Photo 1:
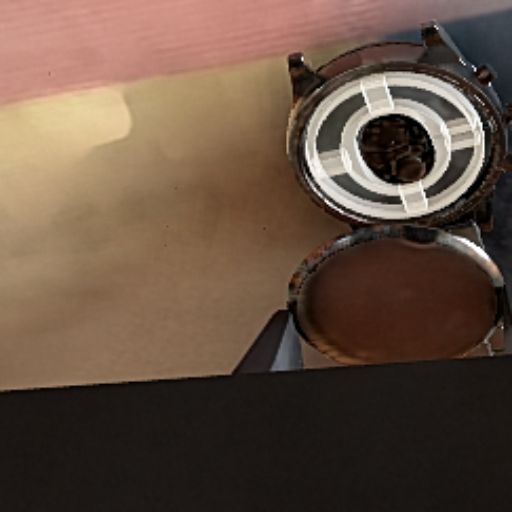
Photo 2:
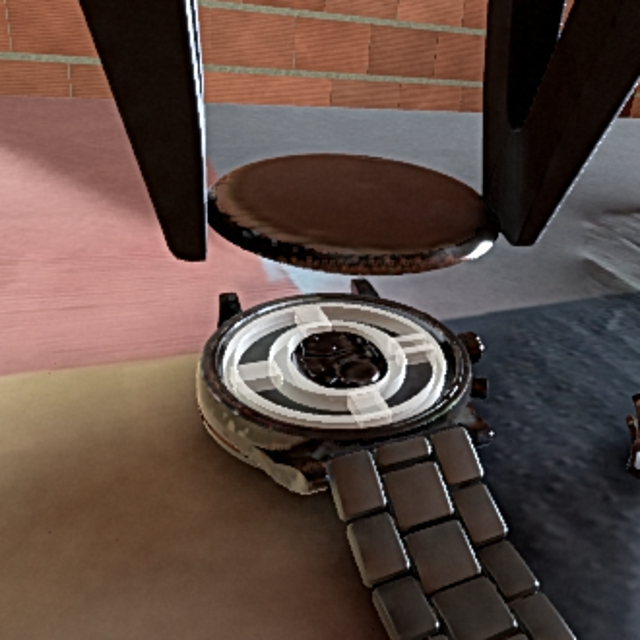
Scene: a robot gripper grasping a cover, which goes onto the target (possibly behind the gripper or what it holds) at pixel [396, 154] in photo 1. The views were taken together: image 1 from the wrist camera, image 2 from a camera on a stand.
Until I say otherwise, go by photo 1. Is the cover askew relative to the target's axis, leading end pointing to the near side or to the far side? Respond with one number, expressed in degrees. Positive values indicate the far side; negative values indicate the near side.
-1
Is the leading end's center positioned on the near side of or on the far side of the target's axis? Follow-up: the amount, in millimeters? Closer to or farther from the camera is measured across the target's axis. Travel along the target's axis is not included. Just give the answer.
far side, 10.3 mm
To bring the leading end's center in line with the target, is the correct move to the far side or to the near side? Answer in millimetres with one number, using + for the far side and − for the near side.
-10.3
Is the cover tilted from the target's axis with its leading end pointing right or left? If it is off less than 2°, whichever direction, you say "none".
none
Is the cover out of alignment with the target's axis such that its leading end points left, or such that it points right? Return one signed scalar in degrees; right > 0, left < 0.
+1
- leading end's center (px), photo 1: (397, 299)
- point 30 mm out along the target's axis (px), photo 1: (398, 260)
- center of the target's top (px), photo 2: (339, 353)
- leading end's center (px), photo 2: (357, 213)
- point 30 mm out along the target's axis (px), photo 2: (351, 184)
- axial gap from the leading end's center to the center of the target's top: 29.5 mm
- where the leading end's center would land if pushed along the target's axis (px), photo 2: (343, 390)
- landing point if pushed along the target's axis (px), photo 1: (395, 193)
